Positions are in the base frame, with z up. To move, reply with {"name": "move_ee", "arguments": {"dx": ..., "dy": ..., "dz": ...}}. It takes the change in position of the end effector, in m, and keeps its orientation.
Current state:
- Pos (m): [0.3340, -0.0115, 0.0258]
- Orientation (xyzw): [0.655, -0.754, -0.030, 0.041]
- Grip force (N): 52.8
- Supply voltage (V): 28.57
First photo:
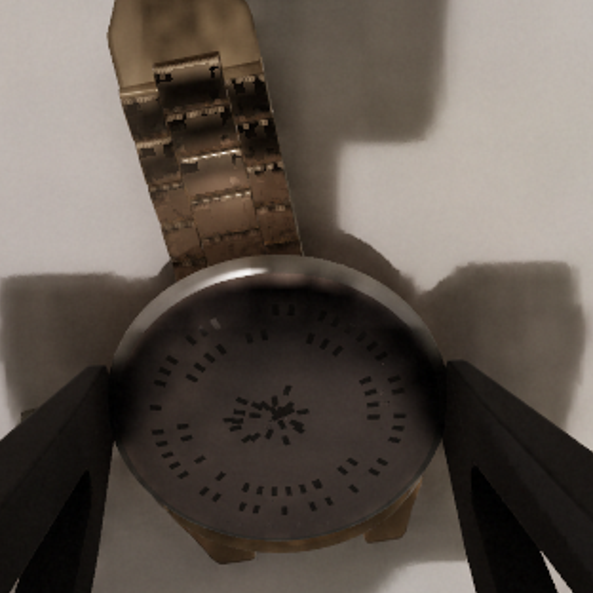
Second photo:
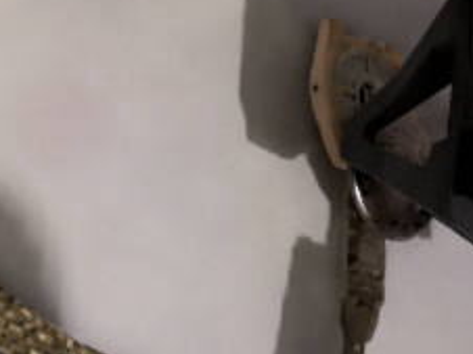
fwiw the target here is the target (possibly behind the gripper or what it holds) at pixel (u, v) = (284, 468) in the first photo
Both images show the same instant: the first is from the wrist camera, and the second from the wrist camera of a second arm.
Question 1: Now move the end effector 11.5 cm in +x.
{"name": "move_ee", "arguments": {"dx": 0.1150, "dy": 0.0000, "dz": 0.0000}}
